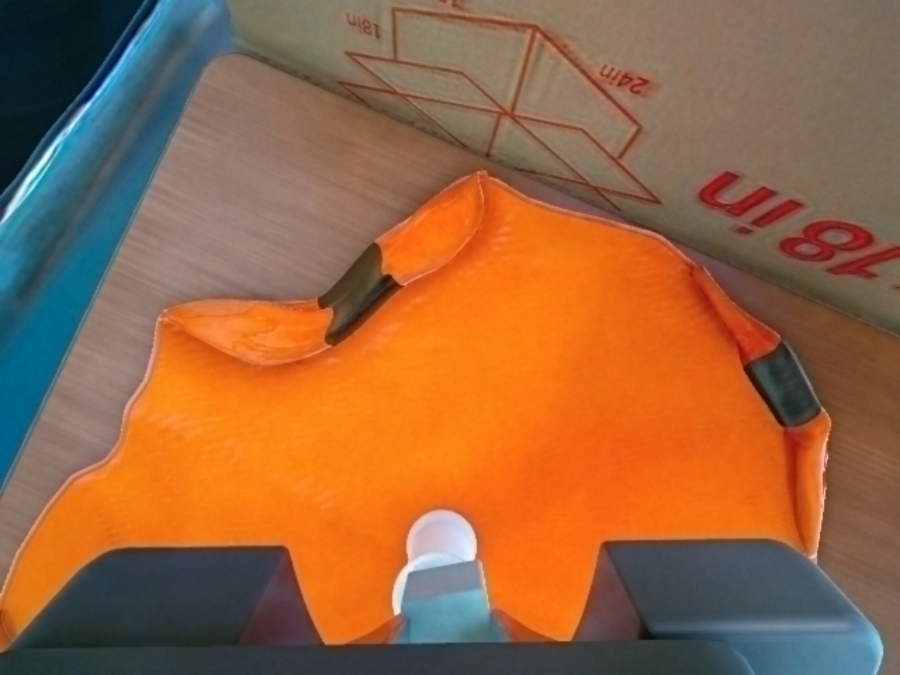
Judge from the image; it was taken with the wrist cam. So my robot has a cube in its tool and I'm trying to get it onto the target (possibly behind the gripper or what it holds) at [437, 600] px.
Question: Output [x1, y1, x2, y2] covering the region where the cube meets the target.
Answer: [350, 485, 540, 675]
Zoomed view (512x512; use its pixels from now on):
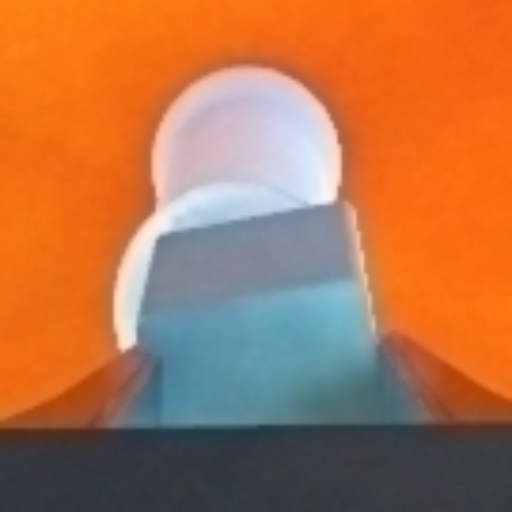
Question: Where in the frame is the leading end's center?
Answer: (269, 313)
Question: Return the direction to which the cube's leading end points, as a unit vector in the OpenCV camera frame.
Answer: [0.00, 0.09, 1.00]
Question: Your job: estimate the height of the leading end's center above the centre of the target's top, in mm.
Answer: 0.5 mm
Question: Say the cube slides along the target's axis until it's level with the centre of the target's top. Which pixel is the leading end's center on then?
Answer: (269, 311)
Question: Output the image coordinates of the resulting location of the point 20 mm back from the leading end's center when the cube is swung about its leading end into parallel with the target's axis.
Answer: (268, 407)
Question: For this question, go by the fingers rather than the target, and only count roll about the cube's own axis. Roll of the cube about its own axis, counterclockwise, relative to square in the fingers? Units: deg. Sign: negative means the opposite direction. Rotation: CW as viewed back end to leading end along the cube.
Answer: 9
